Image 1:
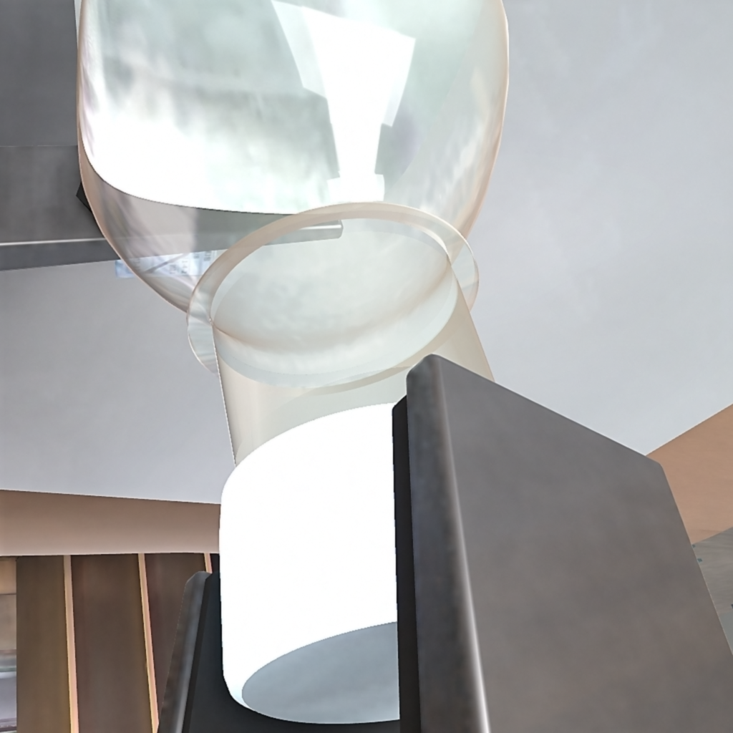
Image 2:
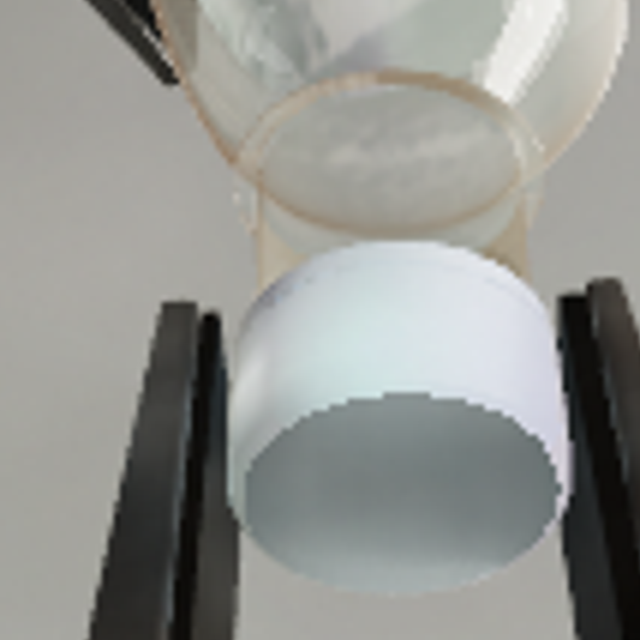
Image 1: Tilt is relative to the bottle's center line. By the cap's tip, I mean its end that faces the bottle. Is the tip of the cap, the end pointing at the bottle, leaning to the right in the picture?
Yes
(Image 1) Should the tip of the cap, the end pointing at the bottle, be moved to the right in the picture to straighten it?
No
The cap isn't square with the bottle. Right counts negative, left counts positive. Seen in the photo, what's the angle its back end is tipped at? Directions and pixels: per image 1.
5°
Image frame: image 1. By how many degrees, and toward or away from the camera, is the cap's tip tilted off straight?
6 degrees, away from the camera.
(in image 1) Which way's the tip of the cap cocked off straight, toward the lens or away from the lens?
Away
